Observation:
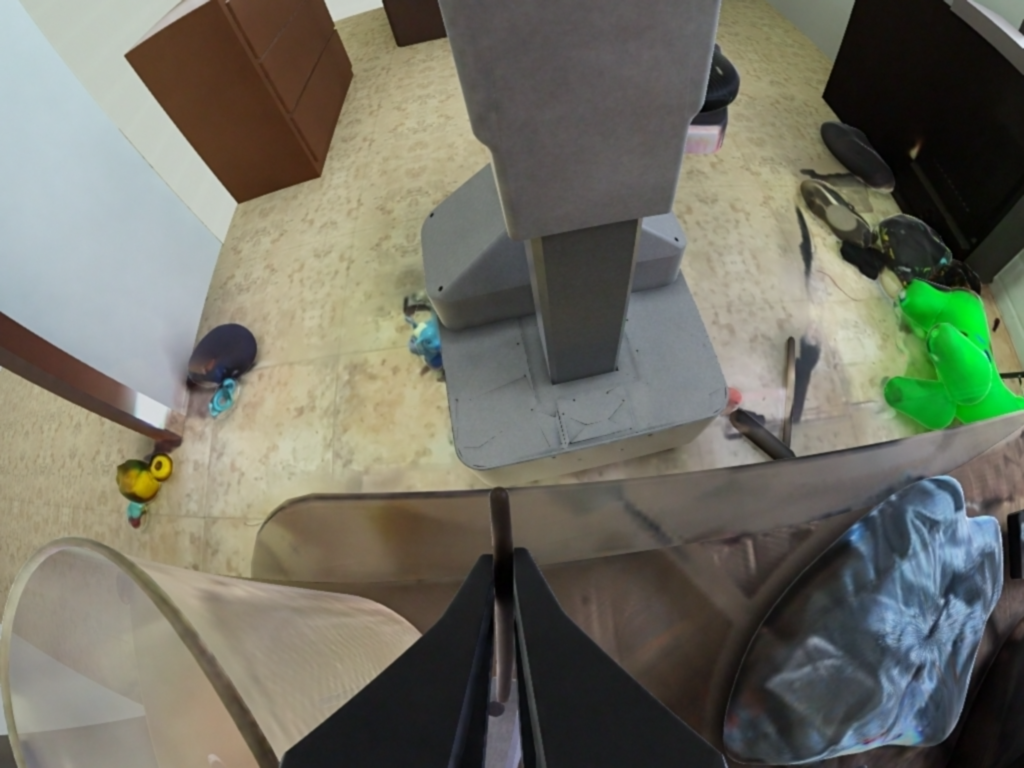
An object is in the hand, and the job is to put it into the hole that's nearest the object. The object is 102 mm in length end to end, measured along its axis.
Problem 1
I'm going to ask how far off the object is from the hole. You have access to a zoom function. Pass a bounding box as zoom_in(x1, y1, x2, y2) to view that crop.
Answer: zoom_in(450, 620, 550, 720)
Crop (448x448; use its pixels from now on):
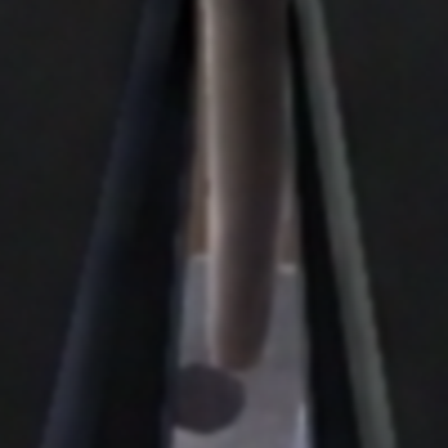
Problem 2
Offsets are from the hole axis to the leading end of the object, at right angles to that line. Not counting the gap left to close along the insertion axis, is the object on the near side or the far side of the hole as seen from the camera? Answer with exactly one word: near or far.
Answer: far
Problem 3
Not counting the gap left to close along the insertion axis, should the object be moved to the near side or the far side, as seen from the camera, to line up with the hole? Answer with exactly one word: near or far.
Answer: near
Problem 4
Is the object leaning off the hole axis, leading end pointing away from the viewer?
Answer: yes
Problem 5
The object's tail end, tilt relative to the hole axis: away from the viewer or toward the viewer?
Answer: toward
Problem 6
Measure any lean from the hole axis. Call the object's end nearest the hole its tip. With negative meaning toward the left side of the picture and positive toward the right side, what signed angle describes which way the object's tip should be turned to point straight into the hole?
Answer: +3°
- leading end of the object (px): [239, 357]
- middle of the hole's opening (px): [201, 398]
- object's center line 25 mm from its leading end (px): [236, 217]
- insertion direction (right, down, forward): [0.05, 0.91, 0.40]
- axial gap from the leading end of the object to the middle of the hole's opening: 1 mm
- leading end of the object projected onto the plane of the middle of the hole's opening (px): [240, 364]
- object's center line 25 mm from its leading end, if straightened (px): [216, 211]
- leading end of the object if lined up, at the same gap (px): [199, 391]
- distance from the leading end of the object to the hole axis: 4 mm
